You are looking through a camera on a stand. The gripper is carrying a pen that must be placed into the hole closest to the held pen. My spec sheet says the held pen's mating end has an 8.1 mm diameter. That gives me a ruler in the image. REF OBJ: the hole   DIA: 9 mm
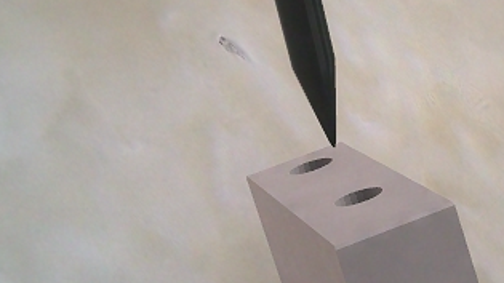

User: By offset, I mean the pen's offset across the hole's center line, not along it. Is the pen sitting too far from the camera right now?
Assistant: Yes

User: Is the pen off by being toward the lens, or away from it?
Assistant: Away from the lens, 9 mm.

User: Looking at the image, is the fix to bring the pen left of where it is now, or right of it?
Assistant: The fix is to bring it right.

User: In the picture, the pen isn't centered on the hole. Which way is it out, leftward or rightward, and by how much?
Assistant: Leftward, 1 mm

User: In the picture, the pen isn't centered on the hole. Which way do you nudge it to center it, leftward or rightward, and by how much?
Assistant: Rightward, 1 mm

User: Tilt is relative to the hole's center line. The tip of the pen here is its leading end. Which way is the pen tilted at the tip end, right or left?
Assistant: Left

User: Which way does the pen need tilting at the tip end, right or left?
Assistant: Right

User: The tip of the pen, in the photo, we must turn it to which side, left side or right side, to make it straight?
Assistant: right
